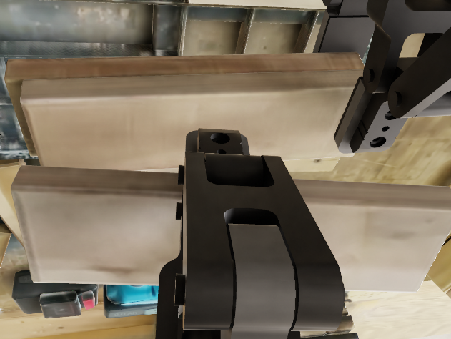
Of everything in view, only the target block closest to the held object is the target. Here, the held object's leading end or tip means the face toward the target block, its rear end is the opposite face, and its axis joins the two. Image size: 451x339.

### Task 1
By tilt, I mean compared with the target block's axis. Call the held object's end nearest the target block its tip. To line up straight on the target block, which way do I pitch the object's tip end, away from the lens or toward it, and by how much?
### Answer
Toward the lens, 16°
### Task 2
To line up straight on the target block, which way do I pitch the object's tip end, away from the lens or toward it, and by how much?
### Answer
Toward the lens, 16°
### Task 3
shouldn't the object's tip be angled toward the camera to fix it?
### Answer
yes
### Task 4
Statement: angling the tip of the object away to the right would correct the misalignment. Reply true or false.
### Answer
false
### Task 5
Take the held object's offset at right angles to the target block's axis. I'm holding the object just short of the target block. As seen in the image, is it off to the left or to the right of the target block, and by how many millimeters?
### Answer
To the right, 2.0 mm
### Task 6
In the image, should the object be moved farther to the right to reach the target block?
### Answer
No
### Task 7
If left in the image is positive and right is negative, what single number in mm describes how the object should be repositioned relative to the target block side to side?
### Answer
+2.0 mm
